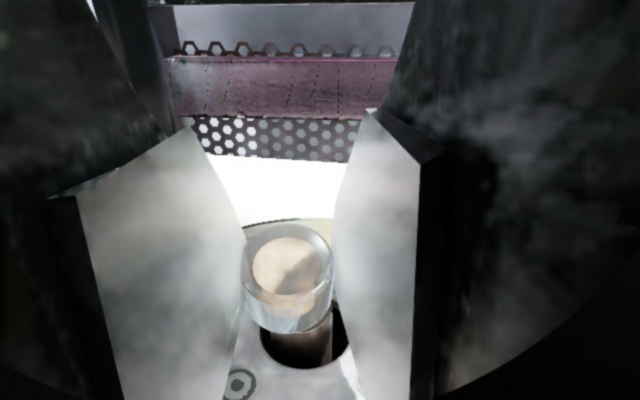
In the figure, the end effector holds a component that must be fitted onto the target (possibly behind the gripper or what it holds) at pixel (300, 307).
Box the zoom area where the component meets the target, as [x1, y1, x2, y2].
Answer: [200, 190, 380, 370]
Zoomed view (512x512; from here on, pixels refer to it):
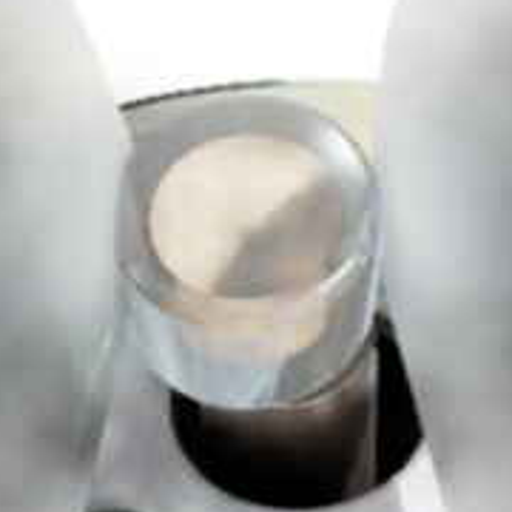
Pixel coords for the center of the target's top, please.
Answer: [285, 332]
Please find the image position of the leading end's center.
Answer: [252, 290]
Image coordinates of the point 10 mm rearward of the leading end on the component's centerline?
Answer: [248, 237]
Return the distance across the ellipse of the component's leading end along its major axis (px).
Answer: 248 px
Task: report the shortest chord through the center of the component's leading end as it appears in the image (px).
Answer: 221 px
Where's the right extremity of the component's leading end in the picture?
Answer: [373, 280]
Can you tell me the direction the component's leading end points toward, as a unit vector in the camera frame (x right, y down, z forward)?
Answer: [-0.03, 0.68, 0.73]
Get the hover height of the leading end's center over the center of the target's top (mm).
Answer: 4.3 mm
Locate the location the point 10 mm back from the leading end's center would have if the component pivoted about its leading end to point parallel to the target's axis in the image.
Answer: [246, 212]
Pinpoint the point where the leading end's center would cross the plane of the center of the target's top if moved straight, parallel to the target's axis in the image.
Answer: [254, 321]
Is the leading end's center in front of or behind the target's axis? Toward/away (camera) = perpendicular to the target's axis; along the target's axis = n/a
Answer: behind
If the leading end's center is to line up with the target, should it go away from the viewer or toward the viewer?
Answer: toward
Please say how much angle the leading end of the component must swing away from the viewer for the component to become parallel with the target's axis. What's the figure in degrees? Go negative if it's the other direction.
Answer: -17.6
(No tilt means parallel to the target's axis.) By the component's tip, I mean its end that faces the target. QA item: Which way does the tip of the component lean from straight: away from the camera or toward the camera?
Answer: The tip leans 17.6° away from the camera.
